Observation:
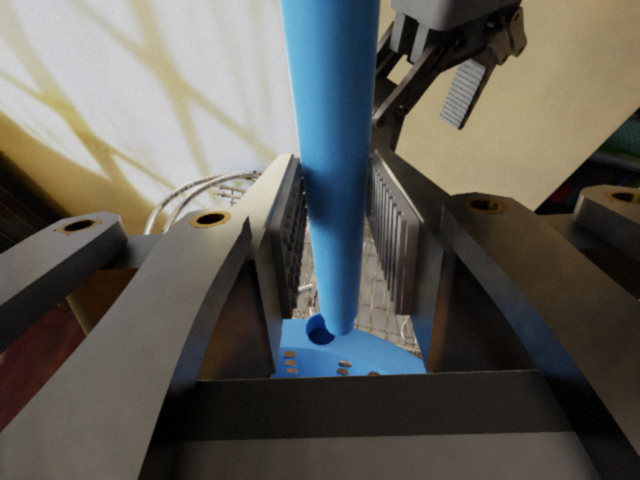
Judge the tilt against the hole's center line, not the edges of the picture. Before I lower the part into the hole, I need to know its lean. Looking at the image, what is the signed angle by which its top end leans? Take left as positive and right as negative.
6°
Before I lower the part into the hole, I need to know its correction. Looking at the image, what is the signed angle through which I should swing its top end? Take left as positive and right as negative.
-6°
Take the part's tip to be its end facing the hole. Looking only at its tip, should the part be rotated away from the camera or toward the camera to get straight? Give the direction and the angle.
Away from the camera, 6°
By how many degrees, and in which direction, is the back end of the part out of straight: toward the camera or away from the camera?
6°, away from the camera
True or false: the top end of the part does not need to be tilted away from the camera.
True
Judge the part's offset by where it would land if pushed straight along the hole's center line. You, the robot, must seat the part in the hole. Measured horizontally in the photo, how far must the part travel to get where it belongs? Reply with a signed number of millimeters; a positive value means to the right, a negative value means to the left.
-10.2 mm
